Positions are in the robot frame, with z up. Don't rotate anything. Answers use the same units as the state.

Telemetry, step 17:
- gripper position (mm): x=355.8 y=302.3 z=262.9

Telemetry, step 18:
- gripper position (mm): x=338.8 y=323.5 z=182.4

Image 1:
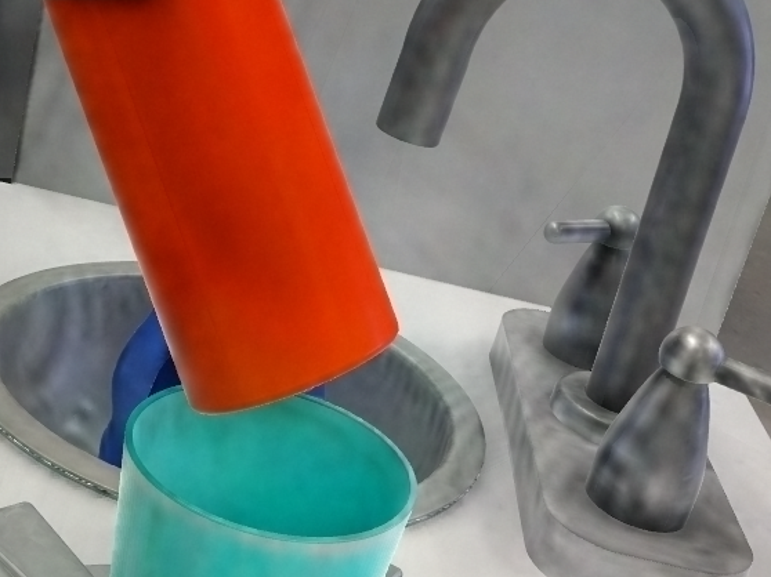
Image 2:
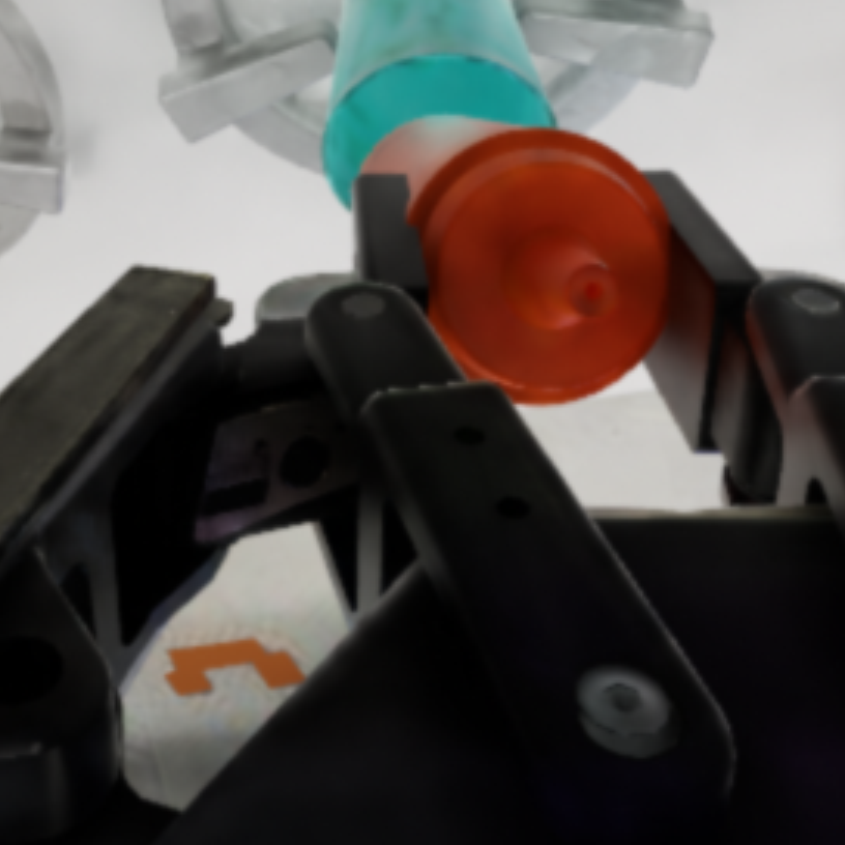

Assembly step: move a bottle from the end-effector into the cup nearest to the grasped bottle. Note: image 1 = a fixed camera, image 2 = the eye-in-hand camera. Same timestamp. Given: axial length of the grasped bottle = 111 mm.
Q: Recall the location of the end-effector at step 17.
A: x=355.8 y=302.3 z=262.9
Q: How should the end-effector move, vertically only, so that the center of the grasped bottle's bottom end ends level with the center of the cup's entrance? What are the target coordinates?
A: x=338.8 y=323.5 z=166.7
